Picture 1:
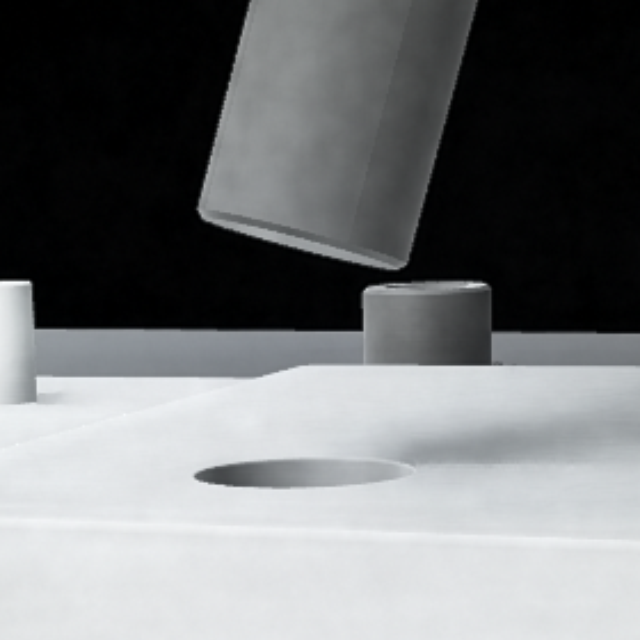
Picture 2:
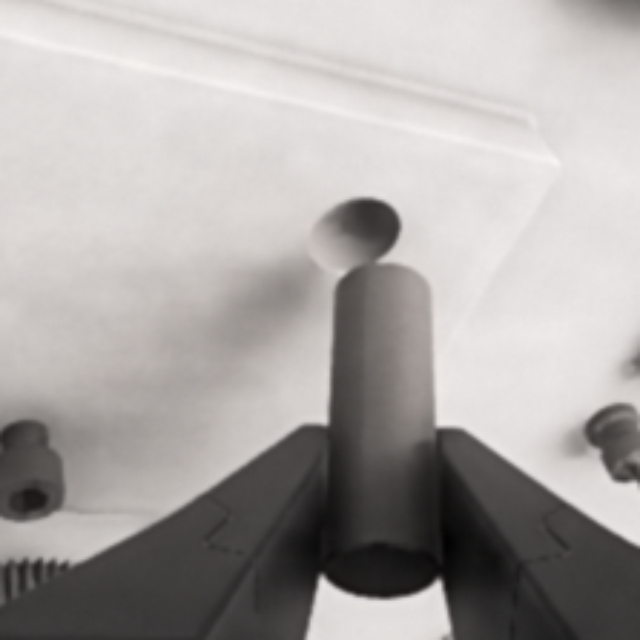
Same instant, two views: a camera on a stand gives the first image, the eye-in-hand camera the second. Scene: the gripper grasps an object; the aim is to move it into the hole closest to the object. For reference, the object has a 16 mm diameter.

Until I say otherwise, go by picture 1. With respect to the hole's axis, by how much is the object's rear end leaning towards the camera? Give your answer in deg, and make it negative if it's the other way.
-5.4
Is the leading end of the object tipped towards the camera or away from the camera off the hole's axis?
Towards
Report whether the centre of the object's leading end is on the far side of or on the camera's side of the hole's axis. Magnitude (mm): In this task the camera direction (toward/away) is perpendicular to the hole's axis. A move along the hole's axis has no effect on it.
2 mm to the camera's side
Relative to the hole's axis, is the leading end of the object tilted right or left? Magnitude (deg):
16.3 degrees left
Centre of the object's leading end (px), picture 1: [300, 243]
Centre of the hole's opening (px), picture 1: [304, 471]
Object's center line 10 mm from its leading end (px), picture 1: [335, 110]
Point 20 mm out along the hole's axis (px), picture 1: [297, 206]
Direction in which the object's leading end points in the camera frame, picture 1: [-0.25, 0.96, 0.13]
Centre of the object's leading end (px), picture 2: [383, 292]
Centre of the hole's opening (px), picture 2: [354, 235]
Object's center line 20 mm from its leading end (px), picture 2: [382, 393]
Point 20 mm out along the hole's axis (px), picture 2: [387, 314]
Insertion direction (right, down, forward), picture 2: [-0.26, -0.65, 0.72]
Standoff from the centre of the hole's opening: 17 mm
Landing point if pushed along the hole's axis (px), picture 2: [355, 225]
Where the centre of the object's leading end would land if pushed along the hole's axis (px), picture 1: [306, 475]
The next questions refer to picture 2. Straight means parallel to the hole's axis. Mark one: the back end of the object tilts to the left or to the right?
left
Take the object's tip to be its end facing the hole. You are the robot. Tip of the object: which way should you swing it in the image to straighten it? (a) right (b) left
b
